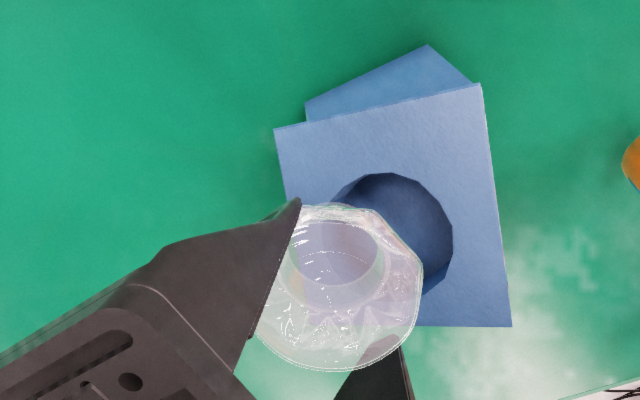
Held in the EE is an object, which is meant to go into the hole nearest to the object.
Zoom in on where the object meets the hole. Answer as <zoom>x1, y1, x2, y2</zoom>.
<zoom>160, 20, 540, 400</zoom>
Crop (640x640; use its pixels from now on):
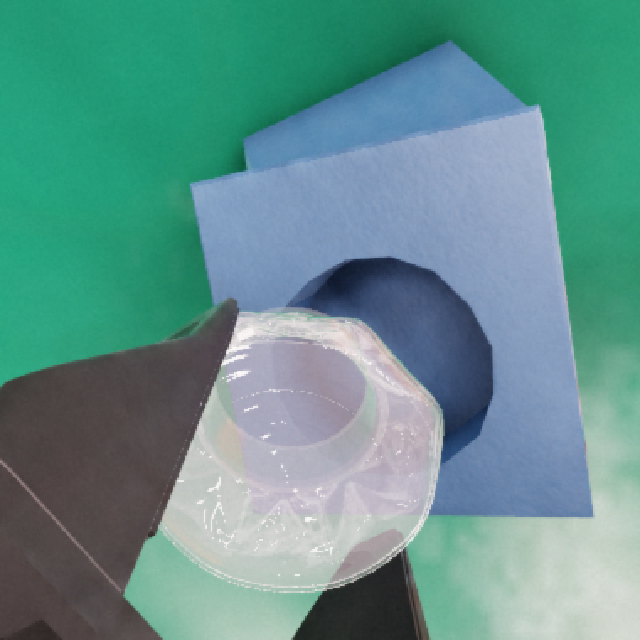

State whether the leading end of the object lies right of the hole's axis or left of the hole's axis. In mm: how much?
Left, 20 mm

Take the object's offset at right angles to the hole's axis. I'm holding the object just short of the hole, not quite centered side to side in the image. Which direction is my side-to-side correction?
Rightward.

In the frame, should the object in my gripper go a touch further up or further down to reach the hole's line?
up

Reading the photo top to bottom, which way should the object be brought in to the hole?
Toward the top

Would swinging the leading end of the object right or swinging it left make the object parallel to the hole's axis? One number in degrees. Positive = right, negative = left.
+20

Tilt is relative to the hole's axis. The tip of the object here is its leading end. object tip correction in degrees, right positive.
20

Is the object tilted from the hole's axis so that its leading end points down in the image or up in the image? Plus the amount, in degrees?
Up, 10°

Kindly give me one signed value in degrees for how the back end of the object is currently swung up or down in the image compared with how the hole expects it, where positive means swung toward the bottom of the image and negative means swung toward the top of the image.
+10°
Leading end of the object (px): (290, 381)
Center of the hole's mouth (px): (376, 369)
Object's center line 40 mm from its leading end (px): (286, 471)
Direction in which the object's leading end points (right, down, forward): [0.05, -0.35, 0.94]
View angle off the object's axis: 27°
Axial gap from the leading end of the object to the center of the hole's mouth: 8 mm
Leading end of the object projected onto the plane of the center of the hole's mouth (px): (301, 372)
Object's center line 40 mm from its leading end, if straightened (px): (220, 435)
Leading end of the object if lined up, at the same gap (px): (367, 379)
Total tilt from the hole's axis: 22°
